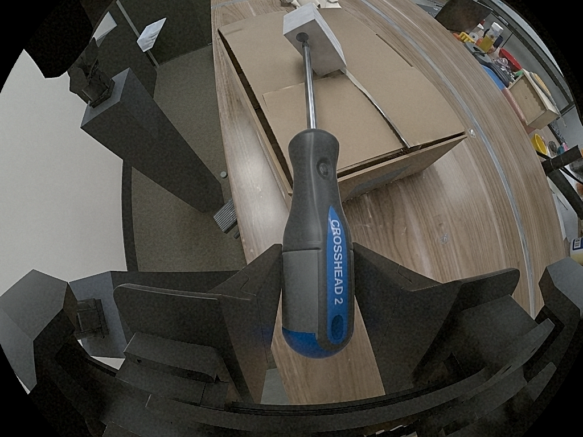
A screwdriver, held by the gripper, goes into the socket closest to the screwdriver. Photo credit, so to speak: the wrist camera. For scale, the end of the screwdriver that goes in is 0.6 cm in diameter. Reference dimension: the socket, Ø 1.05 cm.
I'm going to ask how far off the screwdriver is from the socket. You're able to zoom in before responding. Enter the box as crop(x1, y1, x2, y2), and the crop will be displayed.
crop(250, 0, 350, 100)
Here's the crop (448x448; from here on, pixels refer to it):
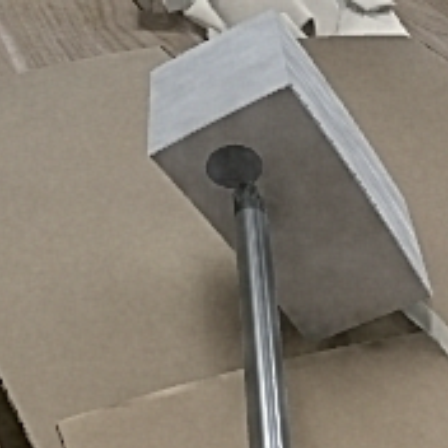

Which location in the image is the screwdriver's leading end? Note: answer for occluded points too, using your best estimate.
(247, 183)

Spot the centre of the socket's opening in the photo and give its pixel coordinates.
(234, 166)

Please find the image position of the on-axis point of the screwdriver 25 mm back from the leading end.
(253, 253)

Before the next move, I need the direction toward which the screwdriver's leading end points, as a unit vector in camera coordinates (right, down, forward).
[-0.01, -0.97, 0.23]

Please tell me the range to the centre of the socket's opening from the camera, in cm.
20.2 cm

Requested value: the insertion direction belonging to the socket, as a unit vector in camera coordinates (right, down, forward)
[-0.01, -0.98, 0.22]

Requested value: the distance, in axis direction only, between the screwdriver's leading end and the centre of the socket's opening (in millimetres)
3

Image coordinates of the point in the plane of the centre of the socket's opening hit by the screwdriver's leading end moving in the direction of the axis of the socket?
(246, 176)

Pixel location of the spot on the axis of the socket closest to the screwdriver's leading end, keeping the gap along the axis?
(234, 174)

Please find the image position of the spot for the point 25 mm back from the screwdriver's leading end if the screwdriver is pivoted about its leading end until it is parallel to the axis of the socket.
(254, 254)

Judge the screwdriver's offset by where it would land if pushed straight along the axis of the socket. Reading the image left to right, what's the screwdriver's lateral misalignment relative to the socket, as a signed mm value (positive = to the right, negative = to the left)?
+2 mm

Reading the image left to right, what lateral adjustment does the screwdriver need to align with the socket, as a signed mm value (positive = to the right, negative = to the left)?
-2 mm

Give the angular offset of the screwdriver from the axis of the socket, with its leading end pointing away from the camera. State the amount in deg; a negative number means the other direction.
0

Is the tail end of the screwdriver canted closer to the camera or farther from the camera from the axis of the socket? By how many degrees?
0 degrees

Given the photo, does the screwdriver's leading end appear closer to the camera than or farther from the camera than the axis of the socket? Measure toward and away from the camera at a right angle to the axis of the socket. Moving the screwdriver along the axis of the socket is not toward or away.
farther

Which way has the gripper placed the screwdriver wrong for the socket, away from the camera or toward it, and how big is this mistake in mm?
Away from the camera, 3 mm.

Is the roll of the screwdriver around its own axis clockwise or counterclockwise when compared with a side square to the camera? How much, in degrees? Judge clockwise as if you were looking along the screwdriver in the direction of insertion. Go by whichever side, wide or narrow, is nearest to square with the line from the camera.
15 degrees counterclockwise
